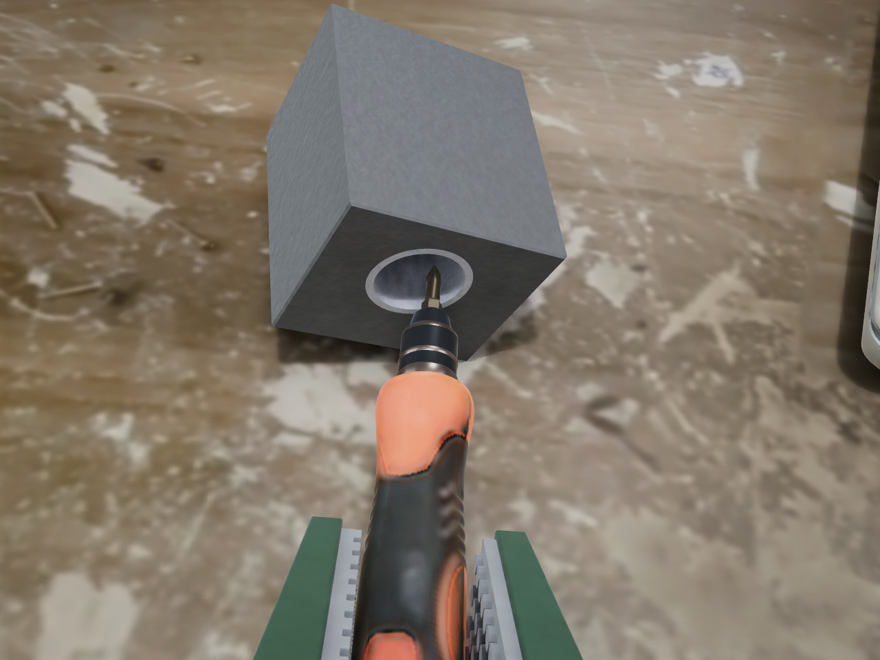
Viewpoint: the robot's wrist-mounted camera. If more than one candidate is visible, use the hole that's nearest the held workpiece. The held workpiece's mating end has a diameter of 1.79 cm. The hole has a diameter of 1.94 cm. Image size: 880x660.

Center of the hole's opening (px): (419, 282)
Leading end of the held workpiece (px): (434, 266)
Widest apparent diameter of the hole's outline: 93 px
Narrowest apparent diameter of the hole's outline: 54 px
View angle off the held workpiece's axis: 49°
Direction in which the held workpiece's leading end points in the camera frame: [0.05, -0.80, 0.60]
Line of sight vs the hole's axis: 54°
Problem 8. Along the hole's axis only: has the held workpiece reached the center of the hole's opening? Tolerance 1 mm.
Yes
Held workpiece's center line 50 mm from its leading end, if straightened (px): (468, 493)
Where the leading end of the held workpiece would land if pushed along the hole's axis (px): (434, 265)
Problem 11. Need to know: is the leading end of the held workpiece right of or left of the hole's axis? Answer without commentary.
Right
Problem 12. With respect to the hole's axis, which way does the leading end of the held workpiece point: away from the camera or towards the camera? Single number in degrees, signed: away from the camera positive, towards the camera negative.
4
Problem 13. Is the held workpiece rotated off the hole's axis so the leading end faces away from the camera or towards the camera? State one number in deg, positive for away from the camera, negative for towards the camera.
4
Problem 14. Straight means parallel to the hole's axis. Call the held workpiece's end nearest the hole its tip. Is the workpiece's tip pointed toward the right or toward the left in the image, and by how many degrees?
Toward the right, 9°
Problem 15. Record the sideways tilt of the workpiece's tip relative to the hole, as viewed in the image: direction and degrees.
Right, 9°
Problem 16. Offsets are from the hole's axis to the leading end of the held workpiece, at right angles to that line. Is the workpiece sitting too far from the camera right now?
No
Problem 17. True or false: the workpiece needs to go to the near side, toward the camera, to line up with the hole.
False
